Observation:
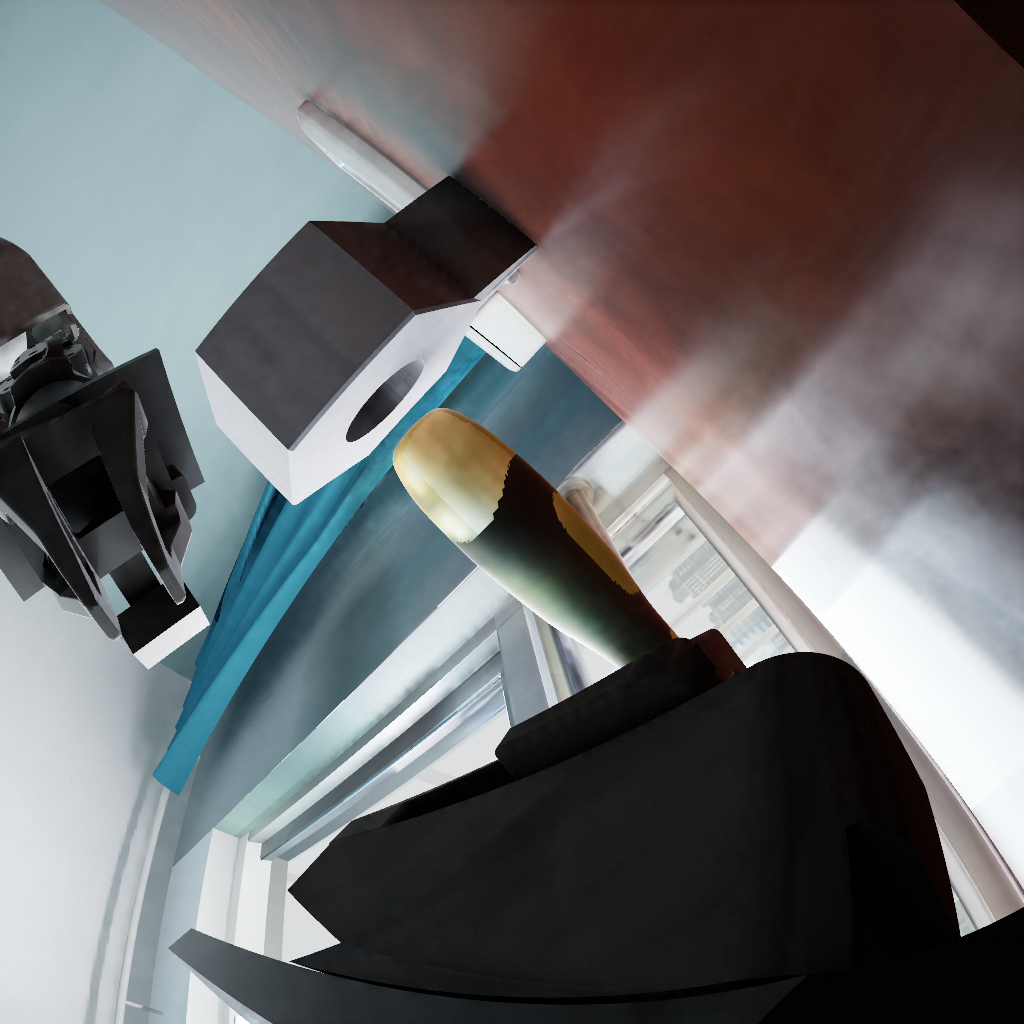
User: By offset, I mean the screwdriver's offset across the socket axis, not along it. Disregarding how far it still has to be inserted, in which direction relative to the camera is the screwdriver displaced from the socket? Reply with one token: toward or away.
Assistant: away

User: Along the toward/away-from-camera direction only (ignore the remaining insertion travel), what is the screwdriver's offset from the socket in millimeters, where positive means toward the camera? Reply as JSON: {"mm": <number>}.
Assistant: {"mm": -4}
